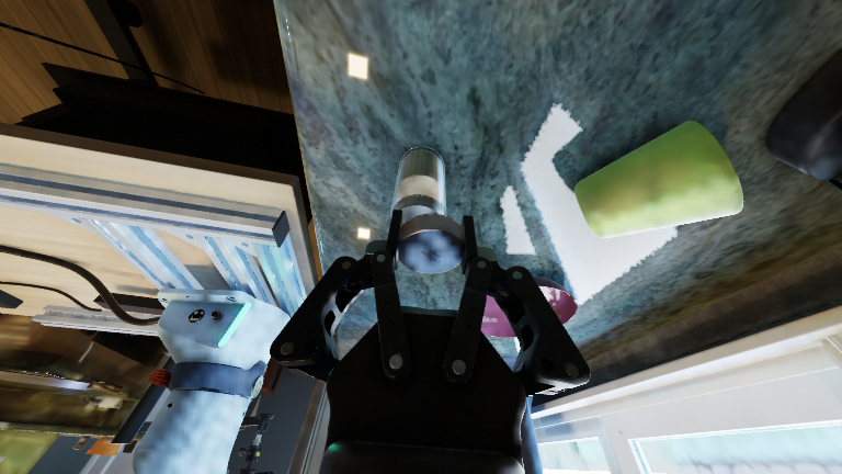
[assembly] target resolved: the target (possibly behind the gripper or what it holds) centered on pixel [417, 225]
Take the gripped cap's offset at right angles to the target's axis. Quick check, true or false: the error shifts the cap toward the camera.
True
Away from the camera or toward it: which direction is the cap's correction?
Away from the camera.
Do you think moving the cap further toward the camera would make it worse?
Yes
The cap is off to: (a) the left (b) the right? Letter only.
b
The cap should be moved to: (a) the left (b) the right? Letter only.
a
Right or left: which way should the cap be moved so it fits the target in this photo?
left
